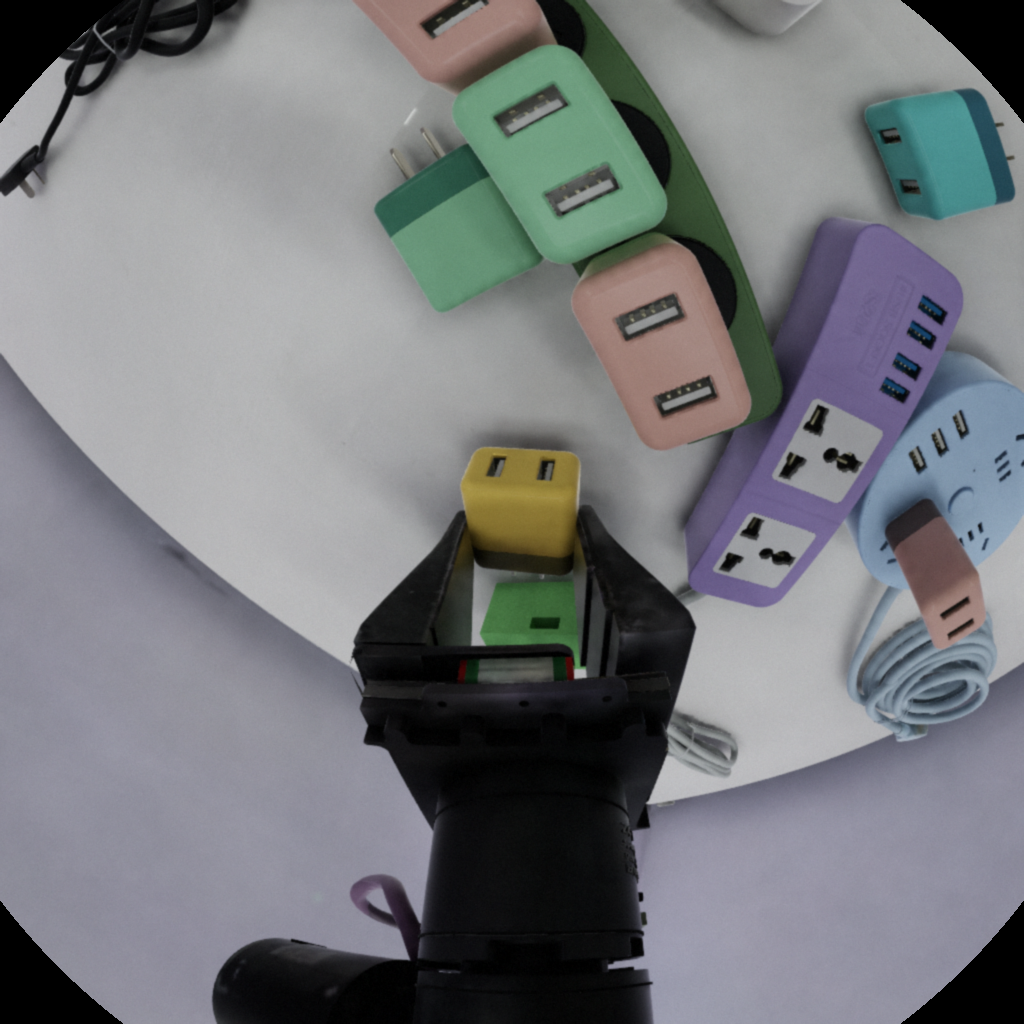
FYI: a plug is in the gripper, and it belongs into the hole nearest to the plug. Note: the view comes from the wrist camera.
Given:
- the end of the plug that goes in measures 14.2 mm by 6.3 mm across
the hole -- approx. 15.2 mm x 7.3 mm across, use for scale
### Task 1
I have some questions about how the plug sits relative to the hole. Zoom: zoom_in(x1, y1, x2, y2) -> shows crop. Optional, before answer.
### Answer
zoom_in(450, 480, 670, 700)
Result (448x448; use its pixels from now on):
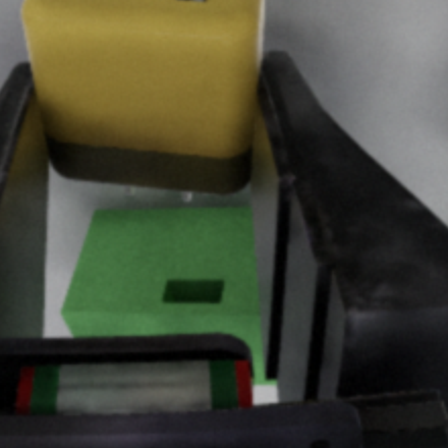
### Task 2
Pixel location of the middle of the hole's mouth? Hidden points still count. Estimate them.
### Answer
(193, 291)
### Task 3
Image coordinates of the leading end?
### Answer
(159, 192)
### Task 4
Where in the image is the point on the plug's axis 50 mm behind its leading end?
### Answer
(148, 22)
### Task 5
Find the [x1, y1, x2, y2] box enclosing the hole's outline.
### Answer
[161, 279, 225, 303]
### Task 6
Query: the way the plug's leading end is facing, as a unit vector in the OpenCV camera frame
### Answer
[0.07, 0.72, 0.69]
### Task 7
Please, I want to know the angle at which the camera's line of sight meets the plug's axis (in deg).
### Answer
38°
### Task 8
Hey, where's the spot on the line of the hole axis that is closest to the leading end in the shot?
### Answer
(159, 193)
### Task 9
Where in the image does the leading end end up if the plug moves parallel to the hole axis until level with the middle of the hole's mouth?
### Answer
(193, 290)
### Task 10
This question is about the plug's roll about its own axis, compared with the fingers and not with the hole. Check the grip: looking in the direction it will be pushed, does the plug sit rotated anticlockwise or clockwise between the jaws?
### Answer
It sits rotated clockwise between the jaws.
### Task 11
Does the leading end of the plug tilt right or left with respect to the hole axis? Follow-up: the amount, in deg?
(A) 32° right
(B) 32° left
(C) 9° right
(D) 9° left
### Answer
D
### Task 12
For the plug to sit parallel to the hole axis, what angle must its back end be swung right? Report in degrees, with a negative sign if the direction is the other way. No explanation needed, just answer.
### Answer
-9
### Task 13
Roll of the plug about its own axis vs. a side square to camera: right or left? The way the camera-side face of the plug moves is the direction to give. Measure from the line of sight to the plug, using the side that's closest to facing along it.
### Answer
left
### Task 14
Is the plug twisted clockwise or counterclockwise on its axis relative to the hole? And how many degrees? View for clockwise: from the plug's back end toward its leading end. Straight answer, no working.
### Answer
counterclockwise, 1°
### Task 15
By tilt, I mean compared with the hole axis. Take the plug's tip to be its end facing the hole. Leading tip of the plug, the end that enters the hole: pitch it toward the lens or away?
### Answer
Toward the lens
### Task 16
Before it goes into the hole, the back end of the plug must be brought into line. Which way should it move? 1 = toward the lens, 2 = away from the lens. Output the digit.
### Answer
2
